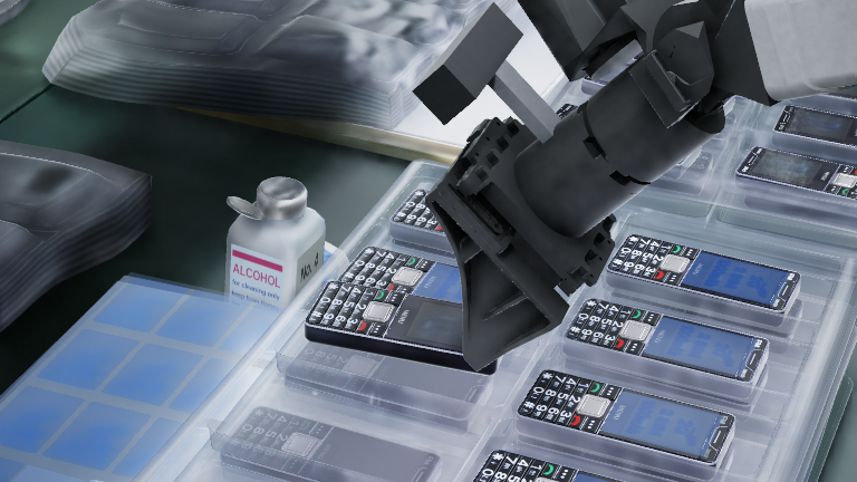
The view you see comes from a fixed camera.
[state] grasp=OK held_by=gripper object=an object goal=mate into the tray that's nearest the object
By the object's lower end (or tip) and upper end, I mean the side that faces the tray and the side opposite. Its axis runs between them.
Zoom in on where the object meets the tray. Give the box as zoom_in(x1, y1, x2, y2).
zoom_in(140, 12, 610, 482)
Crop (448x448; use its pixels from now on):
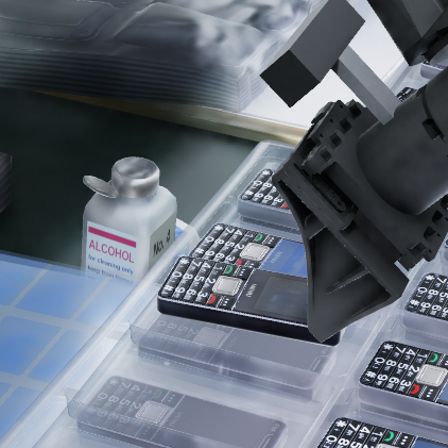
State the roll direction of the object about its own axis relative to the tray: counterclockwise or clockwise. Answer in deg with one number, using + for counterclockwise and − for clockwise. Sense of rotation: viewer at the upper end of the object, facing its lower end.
6
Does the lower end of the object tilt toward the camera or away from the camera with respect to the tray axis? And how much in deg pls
away, 1 degree
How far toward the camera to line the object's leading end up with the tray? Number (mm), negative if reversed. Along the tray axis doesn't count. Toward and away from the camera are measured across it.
0.4
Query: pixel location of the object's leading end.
(256, 310)
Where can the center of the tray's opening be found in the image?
(255, 315)
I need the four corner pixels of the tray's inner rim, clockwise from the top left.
(177, 257), (385, 308), (341, 379), (122, 322)
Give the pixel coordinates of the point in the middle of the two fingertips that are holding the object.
(326, 313)
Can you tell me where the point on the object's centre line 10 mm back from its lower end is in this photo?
(257, 297)
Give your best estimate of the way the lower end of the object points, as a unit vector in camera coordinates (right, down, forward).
[-0.04, 0.85, 0.52]
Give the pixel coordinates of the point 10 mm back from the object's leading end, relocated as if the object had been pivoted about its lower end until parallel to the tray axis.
(257, 297)
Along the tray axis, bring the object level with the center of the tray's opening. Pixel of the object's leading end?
(256, 315)
